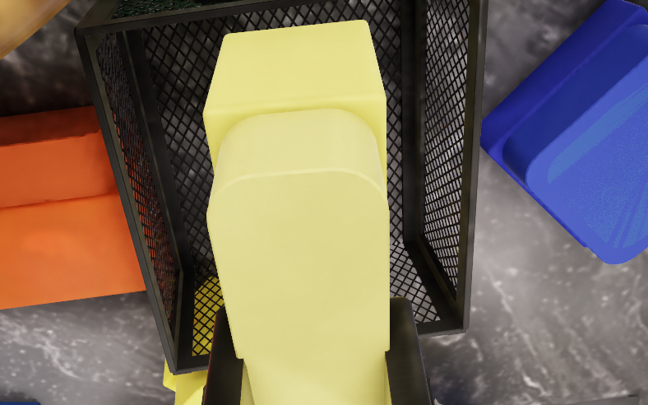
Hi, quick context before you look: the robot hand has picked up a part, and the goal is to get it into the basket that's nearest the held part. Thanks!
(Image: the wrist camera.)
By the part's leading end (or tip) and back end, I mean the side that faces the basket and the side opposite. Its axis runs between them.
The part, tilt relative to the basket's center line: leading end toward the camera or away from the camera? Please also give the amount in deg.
Toward, 5°
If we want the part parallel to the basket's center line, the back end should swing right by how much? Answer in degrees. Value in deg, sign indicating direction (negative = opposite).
8
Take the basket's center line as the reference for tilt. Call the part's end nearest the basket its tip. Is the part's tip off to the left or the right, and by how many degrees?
The right, 8°
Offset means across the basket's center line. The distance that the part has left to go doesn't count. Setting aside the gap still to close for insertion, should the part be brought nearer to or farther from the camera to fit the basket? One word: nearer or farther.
farther
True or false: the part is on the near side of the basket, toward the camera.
True
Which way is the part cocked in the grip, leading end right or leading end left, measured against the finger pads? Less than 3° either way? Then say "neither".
neither
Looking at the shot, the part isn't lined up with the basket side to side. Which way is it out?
Right
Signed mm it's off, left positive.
-2 mm
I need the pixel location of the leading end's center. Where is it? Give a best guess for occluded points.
(311, 209)
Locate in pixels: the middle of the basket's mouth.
(303, 205)
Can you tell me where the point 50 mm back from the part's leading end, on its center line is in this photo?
(315, 349)
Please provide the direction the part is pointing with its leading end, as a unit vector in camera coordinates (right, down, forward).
[0.03, -0.63, 0.78]
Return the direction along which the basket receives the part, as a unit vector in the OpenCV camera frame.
[-0.08, -0.53, 0.84]
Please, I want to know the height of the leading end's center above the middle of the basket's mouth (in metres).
0.012 m
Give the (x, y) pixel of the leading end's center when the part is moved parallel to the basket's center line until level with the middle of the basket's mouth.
(306, 189)
